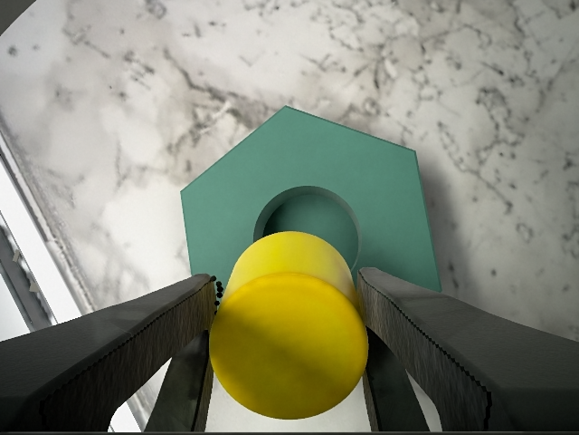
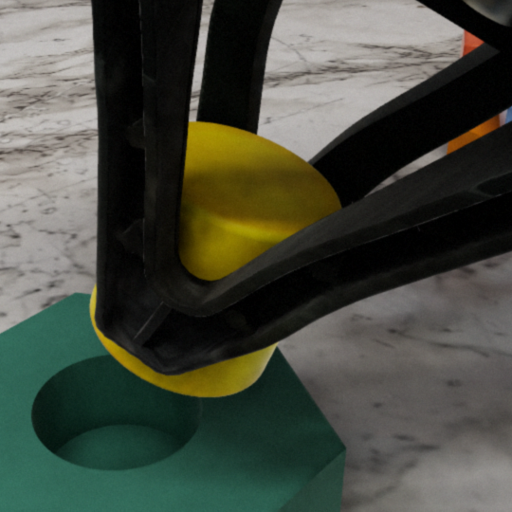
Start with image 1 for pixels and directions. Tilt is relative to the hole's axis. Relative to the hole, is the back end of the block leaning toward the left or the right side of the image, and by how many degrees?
Toward the right side, 3 degrees
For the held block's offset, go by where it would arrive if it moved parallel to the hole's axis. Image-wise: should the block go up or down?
Up
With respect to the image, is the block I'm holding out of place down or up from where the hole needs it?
down
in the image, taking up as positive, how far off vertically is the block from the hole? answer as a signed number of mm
-13.5 mm
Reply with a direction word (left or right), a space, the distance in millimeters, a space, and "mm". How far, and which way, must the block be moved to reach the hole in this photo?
right 2.7 mm
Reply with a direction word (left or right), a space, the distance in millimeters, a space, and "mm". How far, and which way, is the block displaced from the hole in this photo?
left 2.7 mm
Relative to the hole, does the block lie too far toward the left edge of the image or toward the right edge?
It lies too far toward the left edge.
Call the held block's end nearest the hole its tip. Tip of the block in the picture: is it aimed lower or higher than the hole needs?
higher
